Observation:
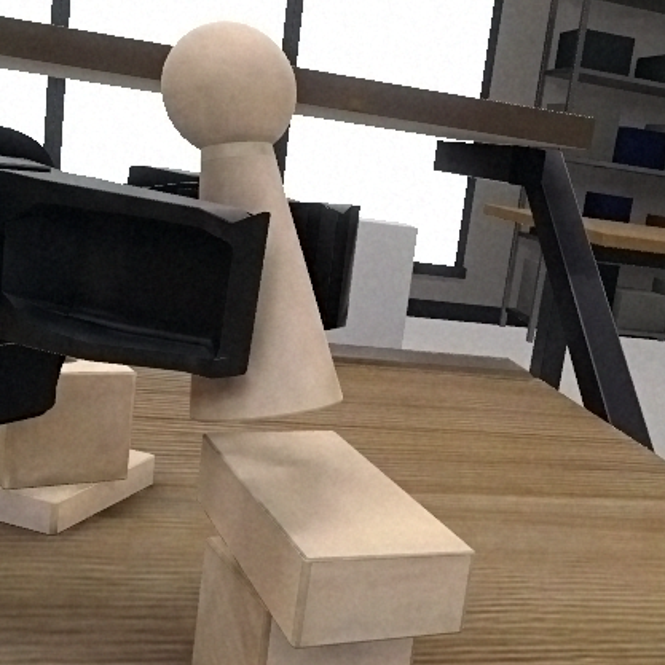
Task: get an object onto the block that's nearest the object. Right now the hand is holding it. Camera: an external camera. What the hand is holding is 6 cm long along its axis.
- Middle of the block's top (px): [323, 483]
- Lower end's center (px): [267, 409]
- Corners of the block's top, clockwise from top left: [200, 430], [334, 430], [478, 550], [307, 562]
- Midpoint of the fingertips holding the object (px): [305, 285]
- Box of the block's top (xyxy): [200, 430, 478, 562]
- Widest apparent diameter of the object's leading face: 154 px
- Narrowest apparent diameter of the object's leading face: 20 px
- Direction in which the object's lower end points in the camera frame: [0.10, 0.99, 0.11]
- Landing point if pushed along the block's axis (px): [257, 498]
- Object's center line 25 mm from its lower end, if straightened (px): [284, 254]
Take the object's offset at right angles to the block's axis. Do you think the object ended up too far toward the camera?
Yes
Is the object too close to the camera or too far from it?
Too close
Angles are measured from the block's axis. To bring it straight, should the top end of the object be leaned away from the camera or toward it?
Lean it 7 degrees toward the camera.
